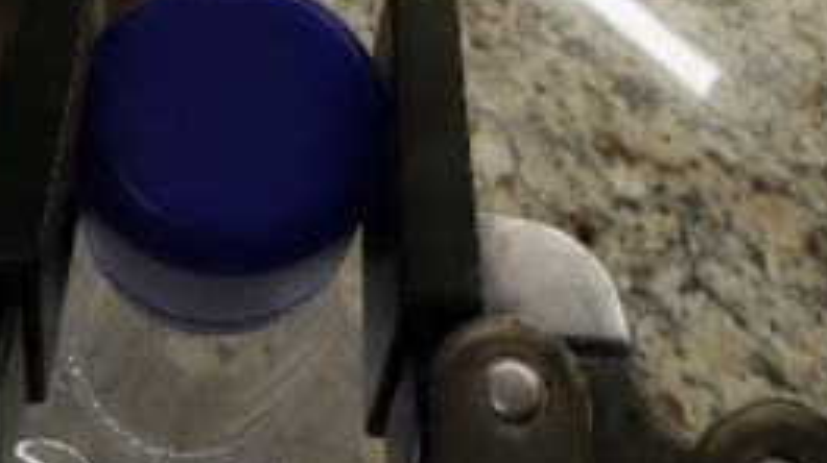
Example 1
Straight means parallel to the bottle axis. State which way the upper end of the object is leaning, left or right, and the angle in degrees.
Left, 10 degrees

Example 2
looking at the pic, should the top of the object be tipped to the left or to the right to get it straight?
right

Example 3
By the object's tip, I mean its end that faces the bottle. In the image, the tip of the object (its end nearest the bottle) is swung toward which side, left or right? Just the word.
right

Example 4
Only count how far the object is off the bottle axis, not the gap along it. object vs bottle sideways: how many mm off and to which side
3.7 mm, left

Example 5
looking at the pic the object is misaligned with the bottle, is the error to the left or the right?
to the left

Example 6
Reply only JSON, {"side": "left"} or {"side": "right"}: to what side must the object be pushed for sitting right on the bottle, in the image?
{"side": "right"}

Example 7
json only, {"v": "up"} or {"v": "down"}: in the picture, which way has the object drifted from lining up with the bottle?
{"v": "up"}

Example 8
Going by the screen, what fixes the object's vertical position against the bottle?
Bring it lower

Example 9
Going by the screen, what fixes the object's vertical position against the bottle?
Bring it lower
